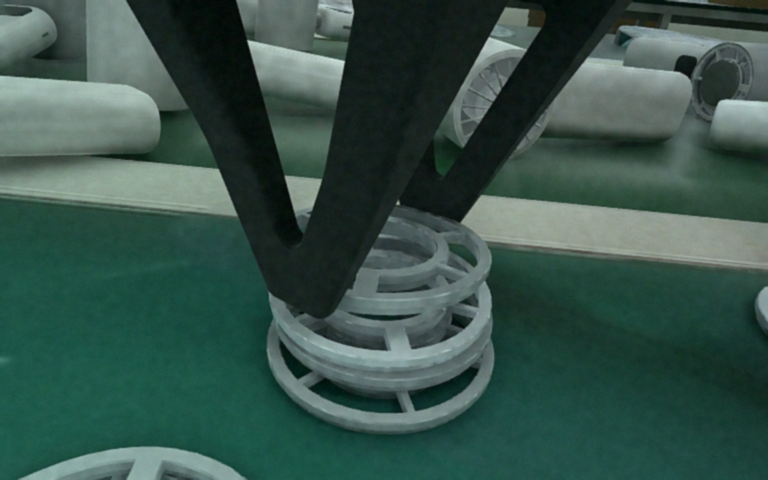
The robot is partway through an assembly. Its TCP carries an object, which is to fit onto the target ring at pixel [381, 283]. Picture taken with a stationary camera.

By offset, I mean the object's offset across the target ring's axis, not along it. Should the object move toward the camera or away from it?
toward
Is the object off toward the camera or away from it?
away
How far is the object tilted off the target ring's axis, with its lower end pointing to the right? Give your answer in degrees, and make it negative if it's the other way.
1
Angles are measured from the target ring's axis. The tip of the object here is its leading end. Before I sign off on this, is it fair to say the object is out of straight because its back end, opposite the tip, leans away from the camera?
Yes
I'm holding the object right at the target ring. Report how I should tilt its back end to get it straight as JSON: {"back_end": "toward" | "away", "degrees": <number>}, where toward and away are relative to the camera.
{"back_end": "toward", "degrees": 4}
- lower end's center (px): (376, 258)
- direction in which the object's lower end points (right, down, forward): [-0.07, 0.91, 0.41]
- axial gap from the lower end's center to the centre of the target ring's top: 6 mm
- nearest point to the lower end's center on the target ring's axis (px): (383, 262)
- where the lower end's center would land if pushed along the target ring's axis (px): (374, 279)
